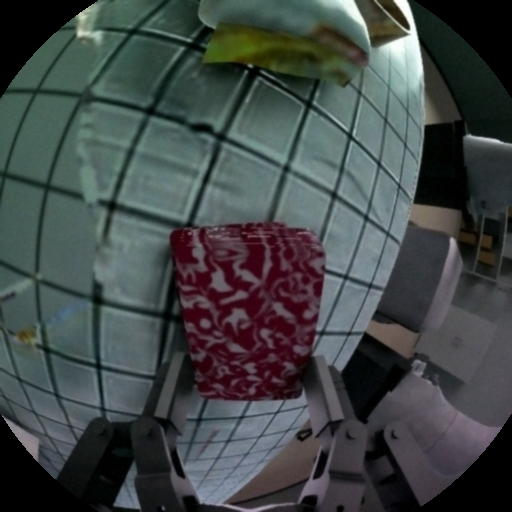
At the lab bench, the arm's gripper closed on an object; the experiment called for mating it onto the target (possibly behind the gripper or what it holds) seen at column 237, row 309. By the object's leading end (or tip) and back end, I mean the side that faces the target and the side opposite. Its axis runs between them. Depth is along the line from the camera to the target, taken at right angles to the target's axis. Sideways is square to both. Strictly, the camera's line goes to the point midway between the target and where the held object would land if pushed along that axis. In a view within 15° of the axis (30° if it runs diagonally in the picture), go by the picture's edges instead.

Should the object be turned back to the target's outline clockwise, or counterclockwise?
counterclockwise
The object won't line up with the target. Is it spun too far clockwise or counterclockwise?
It's spun 1.6° too far clockwise.
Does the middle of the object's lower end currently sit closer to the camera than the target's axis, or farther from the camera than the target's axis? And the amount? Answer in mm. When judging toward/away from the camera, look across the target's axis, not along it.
0.4 mm farther
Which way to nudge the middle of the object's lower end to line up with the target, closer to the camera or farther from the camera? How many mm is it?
0.4 mm closer
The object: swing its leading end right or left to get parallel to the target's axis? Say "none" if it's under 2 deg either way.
left
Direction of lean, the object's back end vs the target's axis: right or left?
left
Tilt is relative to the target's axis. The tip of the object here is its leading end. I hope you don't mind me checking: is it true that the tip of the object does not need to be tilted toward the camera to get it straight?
No
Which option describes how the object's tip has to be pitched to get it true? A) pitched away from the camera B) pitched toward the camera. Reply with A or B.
B
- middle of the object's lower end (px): (247, 324)
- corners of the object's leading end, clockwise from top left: (176, 229), (316, 228), (298, 382), (199, 383)
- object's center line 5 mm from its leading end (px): (247, 330)
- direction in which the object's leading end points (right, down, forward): [-0.03, -0.24, 0.97]
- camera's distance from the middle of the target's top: 10.9 cm
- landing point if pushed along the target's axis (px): (238, 310)
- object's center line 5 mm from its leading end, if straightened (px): (251, 329)
